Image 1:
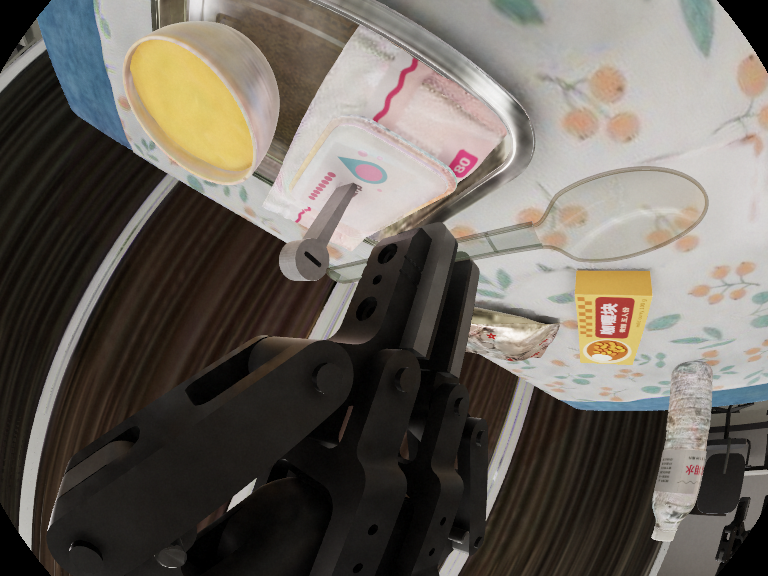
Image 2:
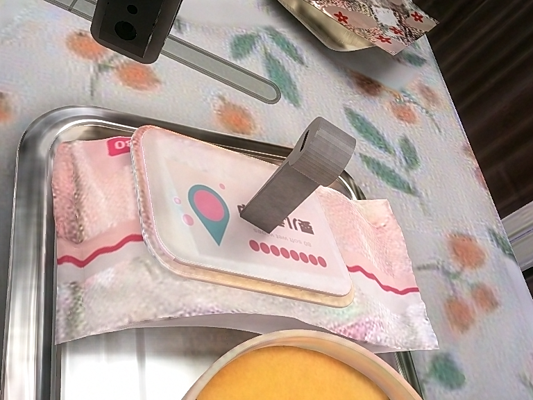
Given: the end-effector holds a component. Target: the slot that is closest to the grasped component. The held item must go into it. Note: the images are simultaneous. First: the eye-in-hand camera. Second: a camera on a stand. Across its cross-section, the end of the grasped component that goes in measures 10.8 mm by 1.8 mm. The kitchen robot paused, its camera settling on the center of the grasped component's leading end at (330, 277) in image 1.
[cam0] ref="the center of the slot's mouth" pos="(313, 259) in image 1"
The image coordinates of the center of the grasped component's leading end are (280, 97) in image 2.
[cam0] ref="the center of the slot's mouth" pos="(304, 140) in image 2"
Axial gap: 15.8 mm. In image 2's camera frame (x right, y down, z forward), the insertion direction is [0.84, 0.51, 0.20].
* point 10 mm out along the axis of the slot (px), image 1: (326, 258)

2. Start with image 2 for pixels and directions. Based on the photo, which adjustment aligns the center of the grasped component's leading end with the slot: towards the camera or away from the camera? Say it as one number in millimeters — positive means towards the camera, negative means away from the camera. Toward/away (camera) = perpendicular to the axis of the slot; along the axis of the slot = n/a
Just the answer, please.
-3

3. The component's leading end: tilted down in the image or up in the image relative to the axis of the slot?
up

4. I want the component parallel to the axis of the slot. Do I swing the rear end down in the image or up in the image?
up

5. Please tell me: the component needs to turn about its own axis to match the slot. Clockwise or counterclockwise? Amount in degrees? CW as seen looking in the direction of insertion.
counterclockwise, 2 deg
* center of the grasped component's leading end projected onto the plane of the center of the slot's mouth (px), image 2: (318, 122)
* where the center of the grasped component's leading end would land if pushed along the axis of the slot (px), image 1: (309, 276)
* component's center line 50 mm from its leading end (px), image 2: (142, 35)
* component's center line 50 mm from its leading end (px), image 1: (425, 255)
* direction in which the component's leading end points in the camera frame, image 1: [-0.72, 0.11, 0.69]
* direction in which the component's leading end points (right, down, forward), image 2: [0.90, 0.37, 0.21]

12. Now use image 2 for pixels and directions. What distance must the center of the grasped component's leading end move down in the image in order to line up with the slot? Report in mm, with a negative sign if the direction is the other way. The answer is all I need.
8
